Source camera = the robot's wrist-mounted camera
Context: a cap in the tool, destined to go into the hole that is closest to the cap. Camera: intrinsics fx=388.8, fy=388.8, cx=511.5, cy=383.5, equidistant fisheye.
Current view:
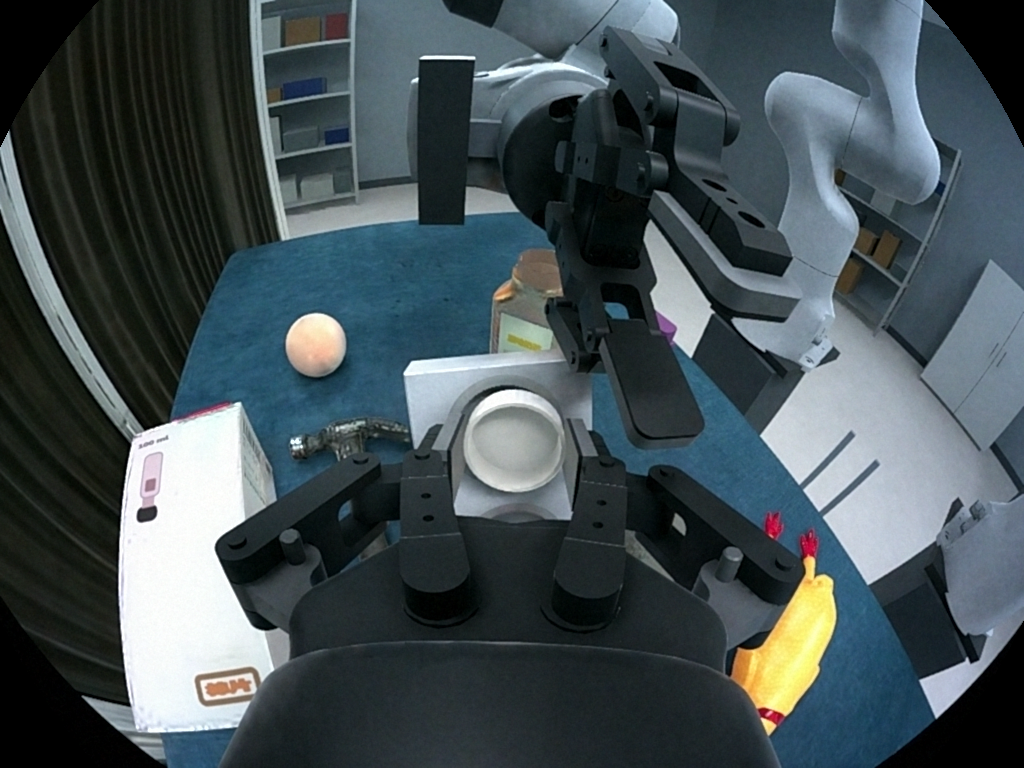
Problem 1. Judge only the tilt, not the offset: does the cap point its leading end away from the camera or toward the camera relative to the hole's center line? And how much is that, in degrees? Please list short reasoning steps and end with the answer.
Leading end at (515, 432)
10 mm back along its center line: (514, 443)
If it were straight, that would be at (518, 441)
The difference has a component of 0.7 px away from the camera
At about 2.25 px/mm, that's 0.7 / 2.25 = 0.3 mm
Its back end leans asin(0.3 / 10) = 2° that way, so its leading end points toward the camera
Final answer: toward, 2 deg
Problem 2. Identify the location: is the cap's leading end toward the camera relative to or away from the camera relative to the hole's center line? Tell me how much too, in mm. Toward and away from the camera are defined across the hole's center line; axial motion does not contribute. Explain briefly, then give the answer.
Leading end at (515, 432), hole at (506, 433)
Gap along the axis ≈ 5.9 mm
Pushed straight in, it lands at (513, 428)
Its miss has a component of 2.8 px toward the camera
Scale that way ≈ 2.09 px/mm
Offset = 2.8 / 2.09 = 1.3 mm
Final answer: toward, 1.3 mm
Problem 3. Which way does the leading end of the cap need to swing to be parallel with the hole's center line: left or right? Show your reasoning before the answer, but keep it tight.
Leading end at (515, 432)
10 mm back along its center line: (514, 443)
If it were straight, that would be at (518, 441)
The difference has a component of 4.4 px left
At about 2.47 px/mm, that's 4.4 / 2.47 = 1.8 mm
Its back end leans asin(1.8 / 10) = 10° that way, so its leading end points right
Final answer: left
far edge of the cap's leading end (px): (528, 471)
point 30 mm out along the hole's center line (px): (515, 462)
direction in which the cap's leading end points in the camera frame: [0.03, -0.32, 0.95]
